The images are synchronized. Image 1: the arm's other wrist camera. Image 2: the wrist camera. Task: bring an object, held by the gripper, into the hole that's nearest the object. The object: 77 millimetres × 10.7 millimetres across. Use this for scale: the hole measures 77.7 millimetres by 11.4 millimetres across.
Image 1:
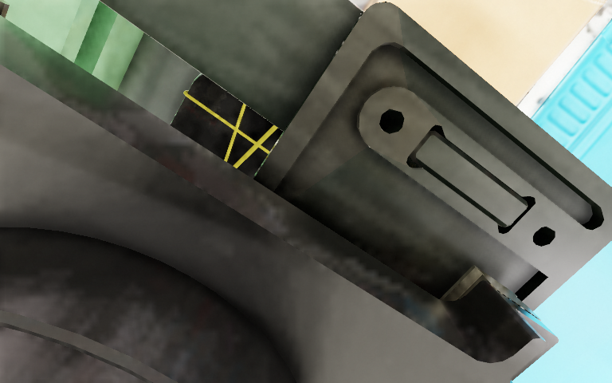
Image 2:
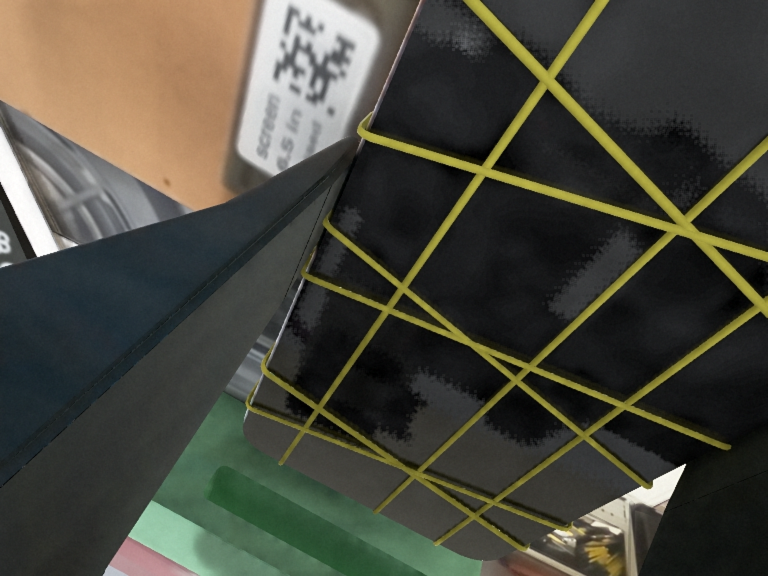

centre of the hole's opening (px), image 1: (73,92)
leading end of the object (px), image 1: (158,143)
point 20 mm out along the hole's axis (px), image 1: (125,124)
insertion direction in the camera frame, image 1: [-0.83, -0.52, -0.18]
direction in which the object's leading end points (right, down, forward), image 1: [-0.82, -0.53, -0.21]
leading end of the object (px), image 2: (364,492)
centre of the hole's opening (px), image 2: (320,538)
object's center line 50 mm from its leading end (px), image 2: (455,399)
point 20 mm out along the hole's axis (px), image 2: (340,517)
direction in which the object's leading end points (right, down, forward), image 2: [-0.39, 0.65, 0.65]
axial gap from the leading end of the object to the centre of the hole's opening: 32.2 mm
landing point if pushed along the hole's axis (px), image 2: (329,529)
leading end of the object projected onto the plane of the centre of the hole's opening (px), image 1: (78,96)
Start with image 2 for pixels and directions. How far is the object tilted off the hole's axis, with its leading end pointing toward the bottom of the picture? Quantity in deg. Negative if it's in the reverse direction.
1
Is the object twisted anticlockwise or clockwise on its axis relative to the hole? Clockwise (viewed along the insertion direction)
anticlockwise
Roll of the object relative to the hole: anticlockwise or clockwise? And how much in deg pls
anticlockwise, 2 degrees
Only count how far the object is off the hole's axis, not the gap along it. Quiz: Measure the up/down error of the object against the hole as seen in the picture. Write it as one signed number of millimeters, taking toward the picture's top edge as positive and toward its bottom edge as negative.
+3.0 mm
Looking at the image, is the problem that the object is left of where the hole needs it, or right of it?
It's right of it.
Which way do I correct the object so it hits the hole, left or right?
left
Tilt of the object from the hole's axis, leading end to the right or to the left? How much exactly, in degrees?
left, 1 degree
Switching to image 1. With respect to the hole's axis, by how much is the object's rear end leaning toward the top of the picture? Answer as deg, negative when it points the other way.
-1
